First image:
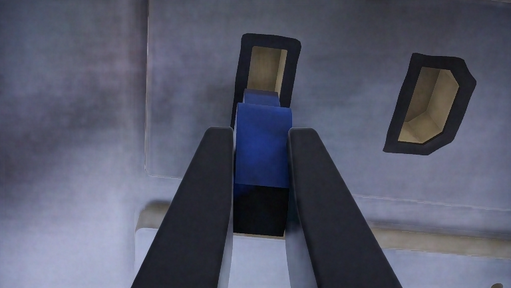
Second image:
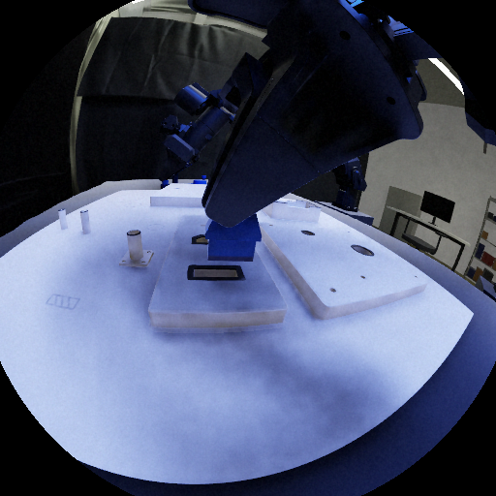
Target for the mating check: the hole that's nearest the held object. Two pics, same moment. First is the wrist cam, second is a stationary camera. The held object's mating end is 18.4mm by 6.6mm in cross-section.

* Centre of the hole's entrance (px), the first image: (263, 91)
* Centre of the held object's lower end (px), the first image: (255, 131)
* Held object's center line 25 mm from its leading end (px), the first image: (260, 208)
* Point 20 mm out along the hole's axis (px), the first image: (268, 136)
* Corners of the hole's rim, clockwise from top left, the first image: (252, 45), (288, 49), (273, 132), (240, 129)
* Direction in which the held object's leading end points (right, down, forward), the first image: [-0.03, -0.51, 0.86]
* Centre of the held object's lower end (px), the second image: (229, 257)
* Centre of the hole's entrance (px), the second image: (215, 272)
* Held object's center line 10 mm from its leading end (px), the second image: (232, 234)
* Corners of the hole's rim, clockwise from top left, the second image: (193, 267), (236, 268), (238, 277), (192, 276)
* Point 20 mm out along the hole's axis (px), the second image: (218, 228)
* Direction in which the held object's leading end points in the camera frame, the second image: [-0.14, 0.91, 0.40]
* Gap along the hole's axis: 8.3 mm
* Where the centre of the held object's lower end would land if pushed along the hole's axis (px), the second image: (228, 274)
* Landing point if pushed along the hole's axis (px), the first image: (254, 113)

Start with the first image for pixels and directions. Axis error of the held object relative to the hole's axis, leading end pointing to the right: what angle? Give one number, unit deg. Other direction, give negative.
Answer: 0

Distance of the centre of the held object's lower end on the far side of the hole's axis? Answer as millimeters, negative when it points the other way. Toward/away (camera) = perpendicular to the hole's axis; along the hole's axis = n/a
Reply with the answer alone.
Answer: 5.1

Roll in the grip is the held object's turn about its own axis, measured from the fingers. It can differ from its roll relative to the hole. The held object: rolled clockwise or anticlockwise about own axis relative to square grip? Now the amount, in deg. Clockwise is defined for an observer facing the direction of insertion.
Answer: Clockwise, 6 degrees
